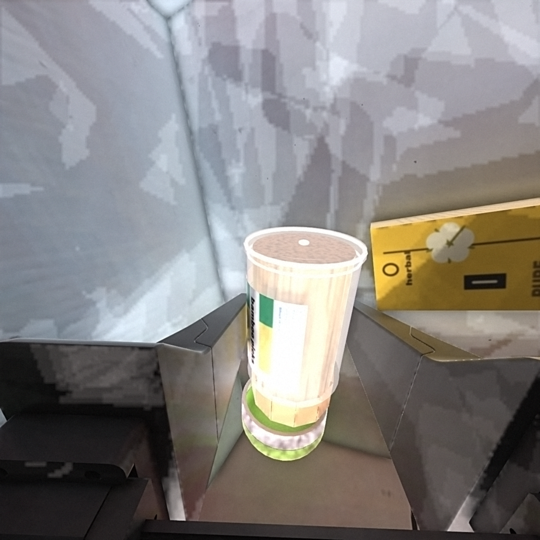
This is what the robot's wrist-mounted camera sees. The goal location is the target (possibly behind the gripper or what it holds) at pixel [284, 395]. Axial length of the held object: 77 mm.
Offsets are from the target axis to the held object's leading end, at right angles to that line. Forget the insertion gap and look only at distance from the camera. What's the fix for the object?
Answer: Move it away from the camera.

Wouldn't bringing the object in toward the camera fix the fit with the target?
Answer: No

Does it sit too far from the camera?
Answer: No.

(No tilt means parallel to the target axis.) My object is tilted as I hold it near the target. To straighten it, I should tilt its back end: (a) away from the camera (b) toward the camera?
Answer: a

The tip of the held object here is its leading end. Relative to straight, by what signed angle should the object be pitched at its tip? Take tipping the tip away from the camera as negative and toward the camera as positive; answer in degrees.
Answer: +8°

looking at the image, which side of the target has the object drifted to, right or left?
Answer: right
